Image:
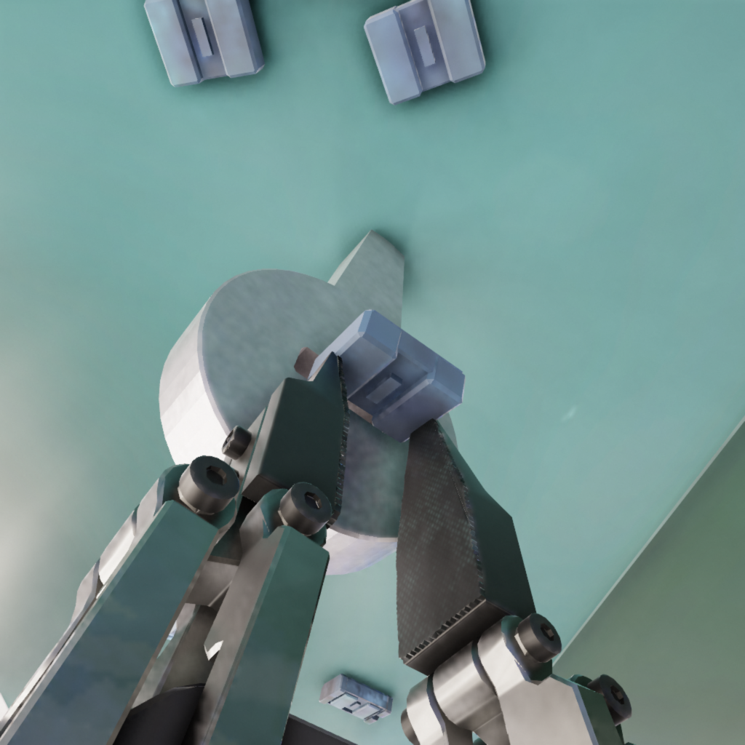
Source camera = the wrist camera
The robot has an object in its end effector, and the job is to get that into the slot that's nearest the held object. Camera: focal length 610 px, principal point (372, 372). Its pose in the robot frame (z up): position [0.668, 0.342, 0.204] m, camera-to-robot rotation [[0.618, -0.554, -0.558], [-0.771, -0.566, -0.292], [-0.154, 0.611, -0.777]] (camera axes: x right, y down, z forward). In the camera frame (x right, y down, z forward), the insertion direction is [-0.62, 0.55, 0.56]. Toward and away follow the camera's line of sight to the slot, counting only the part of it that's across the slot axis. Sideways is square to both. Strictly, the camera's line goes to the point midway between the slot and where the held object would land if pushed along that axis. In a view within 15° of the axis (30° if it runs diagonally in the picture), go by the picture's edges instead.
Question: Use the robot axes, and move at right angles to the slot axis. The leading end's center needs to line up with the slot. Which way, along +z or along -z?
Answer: -z
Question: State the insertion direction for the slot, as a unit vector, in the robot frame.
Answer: [-1.00, 0.00, 0.00]
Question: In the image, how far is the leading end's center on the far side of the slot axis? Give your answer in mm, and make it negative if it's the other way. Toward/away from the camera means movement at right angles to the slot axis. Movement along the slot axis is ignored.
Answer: -3.4
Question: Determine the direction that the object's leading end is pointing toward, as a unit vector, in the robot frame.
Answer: [-0.99, -0.03, -0.14]
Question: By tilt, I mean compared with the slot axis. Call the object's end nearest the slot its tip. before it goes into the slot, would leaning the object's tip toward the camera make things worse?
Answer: no
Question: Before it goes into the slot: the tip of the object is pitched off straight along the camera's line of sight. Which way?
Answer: Away from the lens
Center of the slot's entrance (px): (345, 390)
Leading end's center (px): (358, 401)
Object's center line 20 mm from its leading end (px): (407, 362)
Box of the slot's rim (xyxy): [292, 344, 393, 435]
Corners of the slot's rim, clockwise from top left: (303, 344), (393, 408), (388, 435), (292, 369)
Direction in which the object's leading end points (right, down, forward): [-0.57, 0.48, 0.67]
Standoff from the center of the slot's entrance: 3.0 mm
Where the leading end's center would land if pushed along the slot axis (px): (351, 408)
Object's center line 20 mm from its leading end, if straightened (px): (410, 356)
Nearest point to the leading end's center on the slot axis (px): (352, 383)
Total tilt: 8.0°
